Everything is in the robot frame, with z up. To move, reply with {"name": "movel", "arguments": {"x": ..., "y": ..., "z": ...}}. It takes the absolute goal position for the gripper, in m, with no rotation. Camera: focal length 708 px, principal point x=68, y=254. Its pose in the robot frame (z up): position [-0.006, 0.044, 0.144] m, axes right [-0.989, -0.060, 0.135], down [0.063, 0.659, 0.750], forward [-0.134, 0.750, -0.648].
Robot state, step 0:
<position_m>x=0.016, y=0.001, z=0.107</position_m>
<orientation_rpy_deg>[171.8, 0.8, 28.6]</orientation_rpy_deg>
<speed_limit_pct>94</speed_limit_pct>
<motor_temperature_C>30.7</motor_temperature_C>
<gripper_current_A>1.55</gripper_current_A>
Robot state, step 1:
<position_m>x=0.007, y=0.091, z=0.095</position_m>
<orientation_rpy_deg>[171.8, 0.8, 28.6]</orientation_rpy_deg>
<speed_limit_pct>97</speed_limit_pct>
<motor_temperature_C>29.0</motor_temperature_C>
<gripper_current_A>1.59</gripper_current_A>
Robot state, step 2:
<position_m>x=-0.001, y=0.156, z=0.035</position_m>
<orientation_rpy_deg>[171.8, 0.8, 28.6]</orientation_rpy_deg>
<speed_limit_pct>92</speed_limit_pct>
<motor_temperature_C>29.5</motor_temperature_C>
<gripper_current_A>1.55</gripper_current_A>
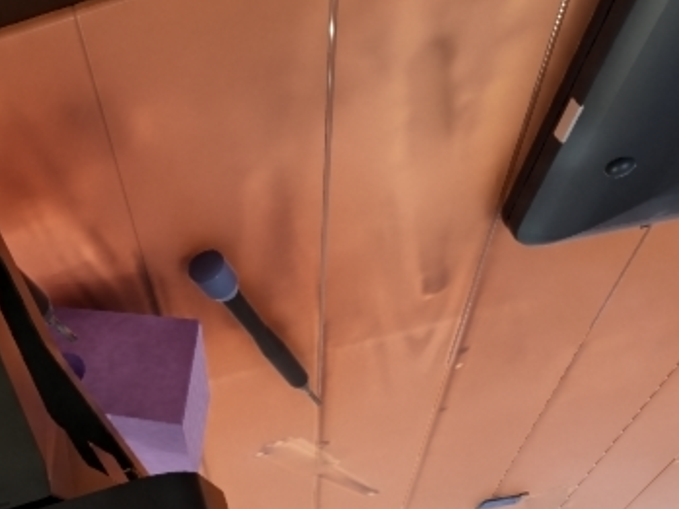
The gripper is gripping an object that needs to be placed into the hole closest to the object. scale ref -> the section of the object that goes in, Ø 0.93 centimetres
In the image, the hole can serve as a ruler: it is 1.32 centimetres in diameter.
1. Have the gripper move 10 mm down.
{"name": "movel", "arguments": {"x": -0.001, "y": 0.156, "z": 0.025}}
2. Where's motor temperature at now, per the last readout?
29.5 C
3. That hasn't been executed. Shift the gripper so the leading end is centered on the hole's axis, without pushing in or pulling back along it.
{"name": "movel", "arguments": {"x": 0.006, "y": 0.158, "z": 0.035}}
